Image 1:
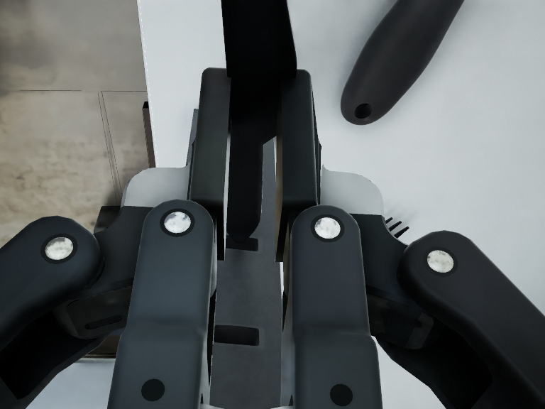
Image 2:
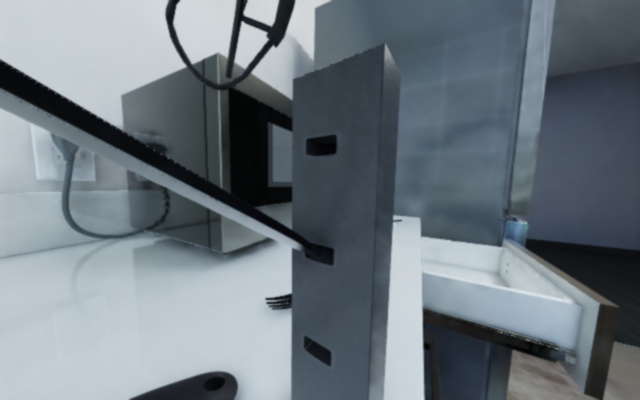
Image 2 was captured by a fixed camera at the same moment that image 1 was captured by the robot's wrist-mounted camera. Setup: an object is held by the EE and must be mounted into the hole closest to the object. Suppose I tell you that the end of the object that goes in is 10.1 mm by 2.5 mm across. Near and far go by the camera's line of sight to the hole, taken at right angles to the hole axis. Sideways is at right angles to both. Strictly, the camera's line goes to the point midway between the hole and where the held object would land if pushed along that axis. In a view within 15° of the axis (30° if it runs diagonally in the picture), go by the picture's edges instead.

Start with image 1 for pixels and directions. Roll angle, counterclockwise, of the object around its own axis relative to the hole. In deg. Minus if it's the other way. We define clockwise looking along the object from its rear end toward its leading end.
2.5
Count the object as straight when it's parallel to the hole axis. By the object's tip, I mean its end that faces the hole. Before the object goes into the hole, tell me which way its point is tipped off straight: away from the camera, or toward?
Away
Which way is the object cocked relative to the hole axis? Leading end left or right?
right
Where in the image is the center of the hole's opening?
x=238, y=242
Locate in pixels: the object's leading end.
x=239, y=240
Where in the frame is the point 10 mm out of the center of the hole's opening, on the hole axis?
x=242, y=223
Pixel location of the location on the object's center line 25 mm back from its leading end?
x=240, y=219
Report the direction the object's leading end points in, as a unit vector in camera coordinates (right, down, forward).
[-0.07, 0.34, 0.94]
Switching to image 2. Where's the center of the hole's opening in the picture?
x=318, y=253
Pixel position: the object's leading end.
x=316, y=254
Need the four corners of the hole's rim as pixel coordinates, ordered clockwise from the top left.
x=305, y=241, x=333, y=248, x=333, y=266, x=305, y=258
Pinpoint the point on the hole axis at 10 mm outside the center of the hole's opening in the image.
x=303, y=260
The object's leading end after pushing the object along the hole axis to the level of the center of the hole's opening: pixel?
x=318, y=253
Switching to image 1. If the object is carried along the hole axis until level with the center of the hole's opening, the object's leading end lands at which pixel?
x=238, y=243
